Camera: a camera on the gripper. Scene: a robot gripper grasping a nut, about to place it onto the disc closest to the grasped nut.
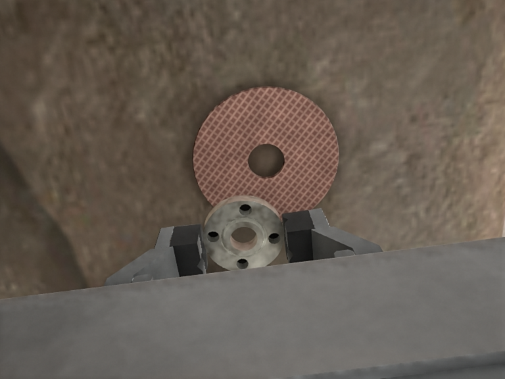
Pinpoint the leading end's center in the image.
(243, 231)
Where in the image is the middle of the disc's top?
(266, 161)
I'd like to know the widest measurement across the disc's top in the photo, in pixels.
148
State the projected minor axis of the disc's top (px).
139
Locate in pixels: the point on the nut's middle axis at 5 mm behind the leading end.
(243, 237)
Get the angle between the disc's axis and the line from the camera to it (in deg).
19
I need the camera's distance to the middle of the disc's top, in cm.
19.1 cm
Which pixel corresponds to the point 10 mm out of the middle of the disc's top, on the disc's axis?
(268, 169)
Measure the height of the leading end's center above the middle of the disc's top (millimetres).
32.9
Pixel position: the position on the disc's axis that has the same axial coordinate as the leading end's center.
(273, 190)
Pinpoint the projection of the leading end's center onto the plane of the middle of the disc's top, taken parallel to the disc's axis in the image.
(241, 196)
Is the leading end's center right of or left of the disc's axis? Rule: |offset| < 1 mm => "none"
Left
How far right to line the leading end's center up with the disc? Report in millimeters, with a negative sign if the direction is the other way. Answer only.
13.1
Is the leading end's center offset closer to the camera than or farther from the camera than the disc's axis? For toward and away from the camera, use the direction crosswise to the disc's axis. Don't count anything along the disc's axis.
Farther
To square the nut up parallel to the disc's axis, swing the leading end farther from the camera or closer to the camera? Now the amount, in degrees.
0 degrees
